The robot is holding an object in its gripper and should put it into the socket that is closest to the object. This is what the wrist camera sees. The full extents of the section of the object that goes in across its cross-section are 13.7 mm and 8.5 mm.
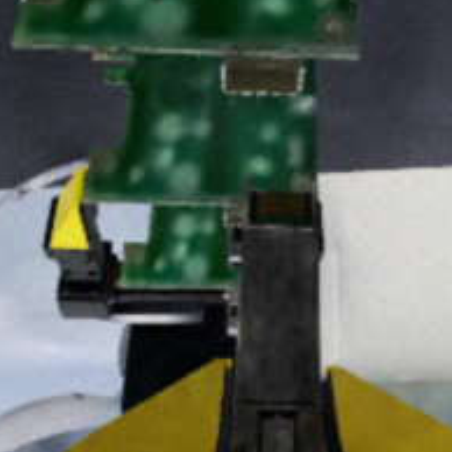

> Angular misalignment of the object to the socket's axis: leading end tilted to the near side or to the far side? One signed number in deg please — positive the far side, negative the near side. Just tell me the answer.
6
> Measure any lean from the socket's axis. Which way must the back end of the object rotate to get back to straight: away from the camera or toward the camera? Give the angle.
Away from the camera, 6°
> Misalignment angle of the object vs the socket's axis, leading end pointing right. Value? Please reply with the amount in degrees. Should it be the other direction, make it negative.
1
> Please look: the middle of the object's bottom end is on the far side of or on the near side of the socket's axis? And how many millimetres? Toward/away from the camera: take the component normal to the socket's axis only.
Far side, 9.9 mm
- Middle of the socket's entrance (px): [262, 79]
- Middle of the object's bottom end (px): [280, 187]
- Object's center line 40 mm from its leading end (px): [276, 412]
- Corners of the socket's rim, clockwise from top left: [225, 65], [301, 67], [297, 93], [225, 91]
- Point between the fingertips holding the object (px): [278, 449]
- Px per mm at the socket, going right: 5.3
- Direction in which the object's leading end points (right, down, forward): [-0.01, -0.80, 0.60]
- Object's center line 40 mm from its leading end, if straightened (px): [279, 416]
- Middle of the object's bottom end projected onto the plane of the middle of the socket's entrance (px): [281, 105]
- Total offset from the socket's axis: 10.6 mm
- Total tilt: 6°
